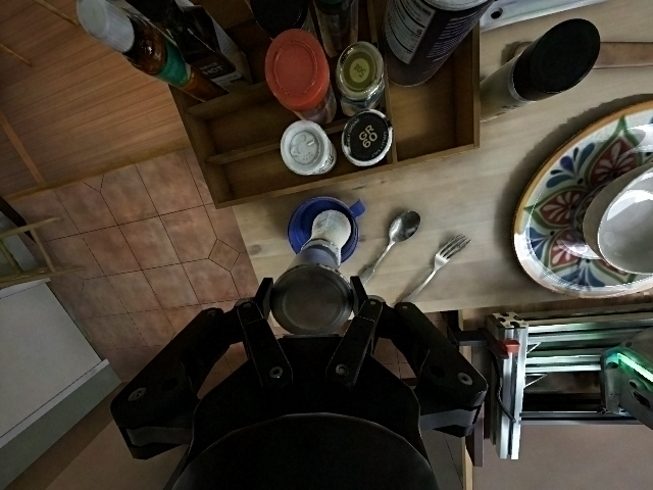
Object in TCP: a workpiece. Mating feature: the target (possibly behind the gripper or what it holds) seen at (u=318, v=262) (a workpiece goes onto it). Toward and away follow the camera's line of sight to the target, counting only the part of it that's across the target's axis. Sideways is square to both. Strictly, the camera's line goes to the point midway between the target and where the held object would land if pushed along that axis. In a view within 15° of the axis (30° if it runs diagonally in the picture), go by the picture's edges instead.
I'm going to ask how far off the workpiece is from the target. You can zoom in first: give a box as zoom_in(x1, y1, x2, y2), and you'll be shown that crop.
zoom_in(260, 230, 370, 340)
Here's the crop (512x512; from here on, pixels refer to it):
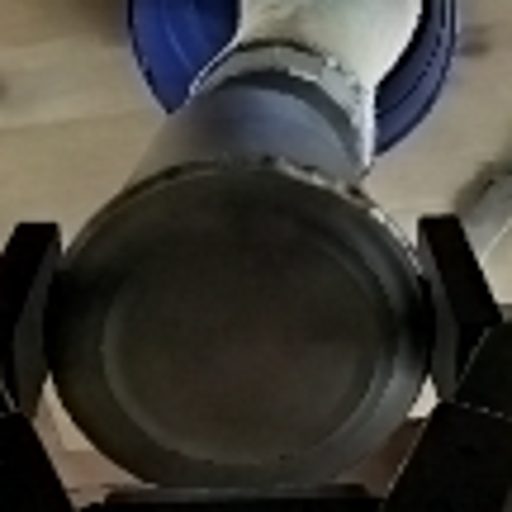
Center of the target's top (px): (270, 152)
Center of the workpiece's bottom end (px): (245, 187)
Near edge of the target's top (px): (304, 69)
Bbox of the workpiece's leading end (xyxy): [138, 86, 351, 281]
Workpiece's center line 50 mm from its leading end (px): (242, 306)
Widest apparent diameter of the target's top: 189 px
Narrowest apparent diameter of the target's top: 169 px
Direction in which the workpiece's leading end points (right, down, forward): [-0.05, -0.30, 0.95]
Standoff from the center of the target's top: 7.6 mm
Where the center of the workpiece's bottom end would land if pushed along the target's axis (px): (251, 173)
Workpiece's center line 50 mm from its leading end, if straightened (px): (193, 313)
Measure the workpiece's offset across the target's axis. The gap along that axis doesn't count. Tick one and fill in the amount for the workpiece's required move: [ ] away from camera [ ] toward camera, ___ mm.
Toward camera, 6.7 mm
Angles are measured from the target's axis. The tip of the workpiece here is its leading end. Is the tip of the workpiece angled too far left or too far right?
Too far left
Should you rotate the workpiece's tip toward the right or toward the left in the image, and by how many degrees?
Toward the right, 9°
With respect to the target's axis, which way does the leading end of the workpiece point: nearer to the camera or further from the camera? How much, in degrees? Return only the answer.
Further, 5°
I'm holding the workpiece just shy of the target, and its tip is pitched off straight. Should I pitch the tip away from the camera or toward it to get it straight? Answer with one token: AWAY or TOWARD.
TOWARD
